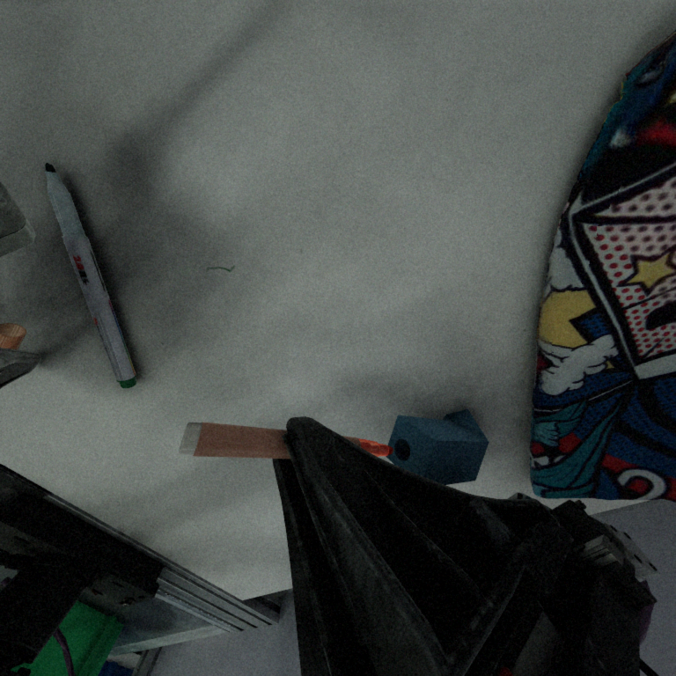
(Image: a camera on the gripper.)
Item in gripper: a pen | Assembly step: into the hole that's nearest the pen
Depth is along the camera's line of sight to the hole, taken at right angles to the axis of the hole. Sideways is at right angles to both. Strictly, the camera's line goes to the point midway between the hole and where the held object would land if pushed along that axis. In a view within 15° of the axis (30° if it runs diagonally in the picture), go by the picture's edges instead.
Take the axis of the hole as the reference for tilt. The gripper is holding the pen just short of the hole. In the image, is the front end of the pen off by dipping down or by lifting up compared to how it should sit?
down
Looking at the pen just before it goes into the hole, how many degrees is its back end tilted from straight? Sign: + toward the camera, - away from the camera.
-3.8°
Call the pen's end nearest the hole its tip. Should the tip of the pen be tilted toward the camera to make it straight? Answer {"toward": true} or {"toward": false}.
{"toward": false}
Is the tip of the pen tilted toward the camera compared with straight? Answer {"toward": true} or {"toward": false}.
{"toward": true}
